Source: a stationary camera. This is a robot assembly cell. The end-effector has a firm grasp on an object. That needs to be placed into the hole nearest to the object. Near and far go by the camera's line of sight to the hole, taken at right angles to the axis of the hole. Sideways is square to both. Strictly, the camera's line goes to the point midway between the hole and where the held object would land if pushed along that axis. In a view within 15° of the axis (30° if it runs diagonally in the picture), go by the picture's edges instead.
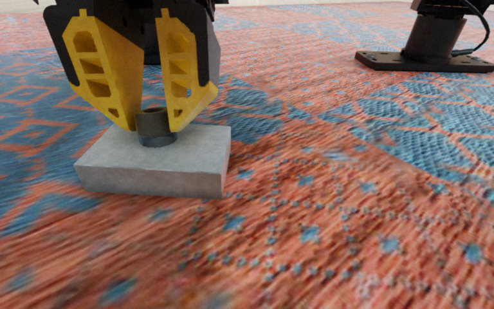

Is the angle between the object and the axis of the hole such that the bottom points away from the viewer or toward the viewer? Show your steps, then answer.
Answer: If it were straight, the object would be seen about 60° from end-on
It's seen about 75° from end-on
Its rear end leans 75 - 60 = 15° away from the viewer, so its bottom points toward the viewer
Final answer: Toward
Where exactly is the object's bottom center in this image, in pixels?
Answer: (158, 131)
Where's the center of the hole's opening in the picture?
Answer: (158, 136)
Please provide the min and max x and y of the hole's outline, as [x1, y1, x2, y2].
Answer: [137, 126, 178, 147]
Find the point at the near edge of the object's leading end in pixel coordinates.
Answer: (159, 136)
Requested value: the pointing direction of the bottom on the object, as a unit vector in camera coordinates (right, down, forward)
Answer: [0.08, 0.92, 0.38]
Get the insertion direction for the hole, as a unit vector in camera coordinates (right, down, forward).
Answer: [-0.04, 0.81, 0.59]
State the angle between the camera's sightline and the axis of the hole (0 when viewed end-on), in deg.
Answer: 59 deg
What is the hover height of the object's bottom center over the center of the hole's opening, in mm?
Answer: 3.8 mm
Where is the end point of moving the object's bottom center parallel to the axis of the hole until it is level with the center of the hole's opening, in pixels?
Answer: (159, 136)
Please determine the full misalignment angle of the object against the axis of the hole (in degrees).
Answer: 15 deg
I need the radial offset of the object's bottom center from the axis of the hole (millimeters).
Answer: 0.3 mm
